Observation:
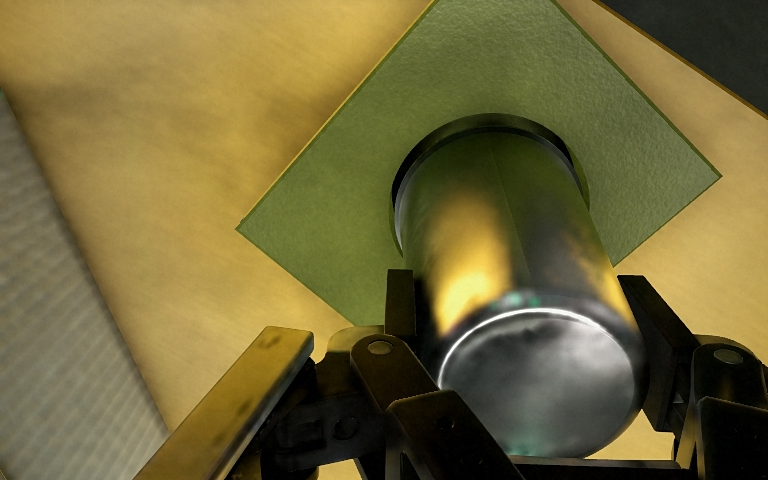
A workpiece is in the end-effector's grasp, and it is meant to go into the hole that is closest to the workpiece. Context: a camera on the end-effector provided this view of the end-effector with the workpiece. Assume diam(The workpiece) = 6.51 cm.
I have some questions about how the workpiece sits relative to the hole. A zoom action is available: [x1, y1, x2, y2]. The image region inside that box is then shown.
[200, 0, 660, 460]
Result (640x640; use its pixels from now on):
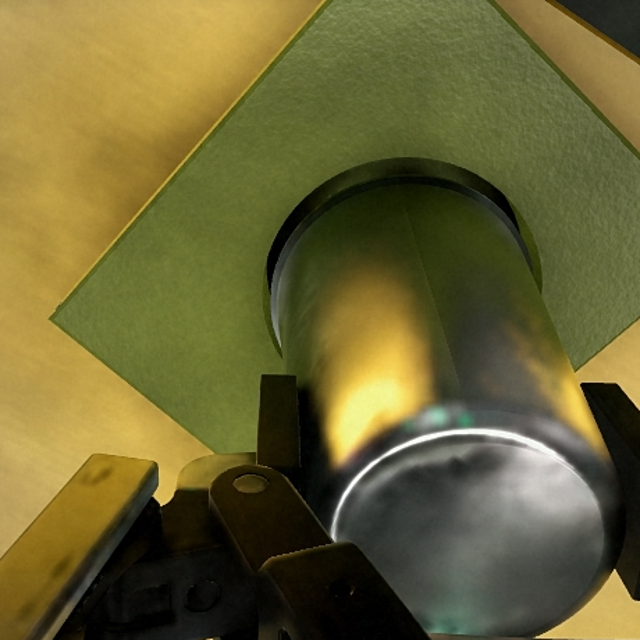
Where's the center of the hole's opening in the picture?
(400, 295)
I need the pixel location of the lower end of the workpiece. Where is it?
(400, 300)
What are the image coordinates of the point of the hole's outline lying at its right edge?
(540, 259)
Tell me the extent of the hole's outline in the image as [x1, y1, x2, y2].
[262, 157, 541, 418]
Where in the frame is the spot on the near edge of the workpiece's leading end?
(368, 179)
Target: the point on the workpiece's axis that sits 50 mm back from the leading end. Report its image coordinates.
(429, 407)
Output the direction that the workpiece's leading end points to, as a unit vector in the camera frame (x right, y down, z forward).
[0.03, -0.46, 0.89]
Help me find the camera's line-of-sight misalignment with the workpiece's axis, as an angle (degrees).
26°
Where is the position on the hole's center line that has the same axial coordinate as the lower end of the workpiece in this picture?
(401, 300)
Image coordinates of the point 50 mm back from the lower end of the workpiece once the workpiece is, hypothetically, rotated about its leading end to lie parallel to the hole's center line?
(423, 388)
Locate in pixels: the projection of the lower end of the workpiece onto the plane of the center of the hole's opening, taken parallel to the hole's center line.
(399, 295)
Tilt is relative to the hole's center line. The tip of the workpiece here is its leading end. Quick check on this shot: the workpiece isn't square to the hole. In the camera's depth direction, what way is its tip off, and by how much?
Toward the camera, 5°
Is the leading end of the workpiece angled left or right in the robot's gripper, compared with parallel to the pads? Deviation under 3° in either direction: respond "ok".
ok
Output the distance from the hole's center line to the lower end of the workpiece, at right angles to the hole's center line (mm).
0.3 mm
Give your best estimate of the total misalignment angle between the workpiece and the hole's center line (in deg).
5°
